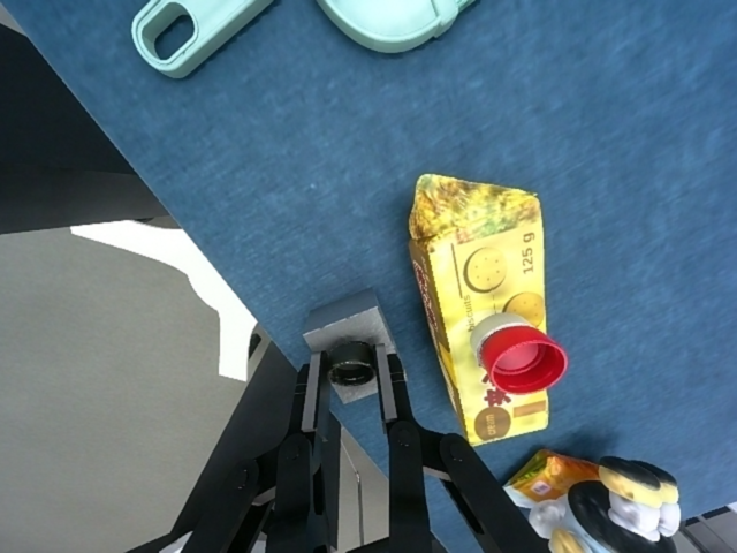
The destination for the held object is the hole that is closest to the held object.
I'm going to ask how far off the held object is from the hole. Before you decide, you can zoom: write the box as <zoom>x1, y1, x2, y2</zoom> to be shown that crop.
<zoom>280, 280, 400, 400</zoom>
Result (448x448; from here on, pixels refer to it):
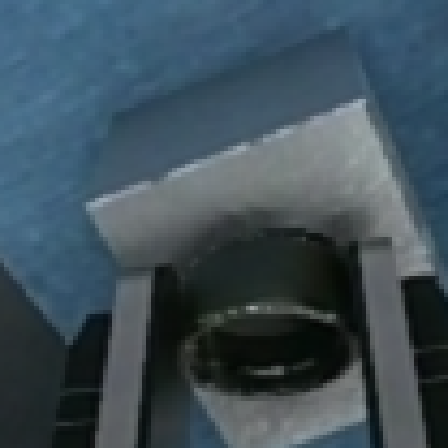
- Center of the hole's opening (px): (279, 298)
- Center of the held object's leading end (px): (267, 281)
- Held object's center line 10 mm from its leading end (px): (268, 343)
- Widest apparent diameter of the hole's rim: 170 px
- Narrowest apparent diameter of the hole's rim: 135 px
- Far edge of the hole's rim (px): (281, 364)
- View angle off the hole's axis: 41°
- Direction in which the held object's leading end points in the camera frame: [-0.08, -0.63, 0.77]
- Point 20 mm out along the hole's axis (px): (284, 396)
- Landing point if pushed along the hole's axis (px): (266, 257)
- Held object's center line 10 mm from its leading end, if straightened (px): (268, 329)
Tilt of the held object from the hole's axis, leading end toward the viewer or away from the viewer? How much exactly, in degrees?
19° toward
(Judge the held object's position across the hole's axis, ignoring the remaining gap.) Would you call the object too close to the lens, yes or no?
Yes
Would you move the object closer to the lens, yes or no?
No
